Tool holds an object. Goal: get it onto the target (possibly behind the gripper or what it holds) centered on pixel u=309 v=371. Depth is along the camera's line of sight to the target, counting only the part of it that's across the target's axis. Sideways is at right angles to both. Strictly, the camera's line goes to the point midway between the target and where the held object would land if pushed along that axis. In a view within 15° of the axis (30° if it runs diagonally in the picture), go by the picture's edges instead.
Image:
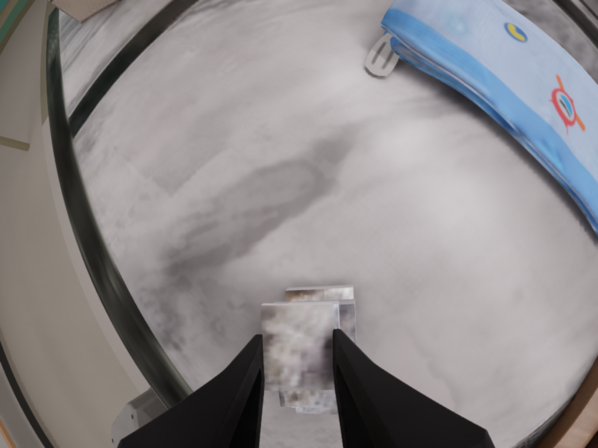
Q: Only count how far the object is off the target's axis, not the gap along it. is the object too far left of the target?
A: yes
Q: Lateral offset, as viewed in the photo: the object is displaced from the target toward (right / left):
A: Left
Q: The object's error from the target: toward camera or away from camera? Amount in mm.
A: Toward camera, 26 mm.
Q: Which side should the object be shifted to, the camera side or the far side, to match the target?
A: The far side, 26 mm.
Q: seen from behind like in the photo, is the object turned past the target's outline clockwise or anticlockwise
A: clockwise
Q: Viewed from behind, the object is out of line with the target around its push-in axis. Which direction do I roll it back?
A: Counterclockwise
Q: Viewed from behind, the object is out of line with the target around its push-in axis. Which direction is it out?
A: Clockwise
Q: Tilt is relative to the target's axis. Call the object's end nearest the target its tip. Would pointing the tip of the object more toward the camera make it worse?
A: No
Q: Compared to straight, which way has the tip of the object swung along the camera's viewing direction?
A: Away from the camera
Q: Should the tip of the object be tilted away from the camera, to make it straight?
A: No
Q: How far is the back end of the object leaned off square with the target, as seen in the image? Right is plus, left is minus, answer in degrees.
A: 8°
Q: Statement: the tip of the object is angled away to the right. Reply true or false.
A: false
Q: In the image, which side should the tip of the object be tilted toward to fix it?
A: Right
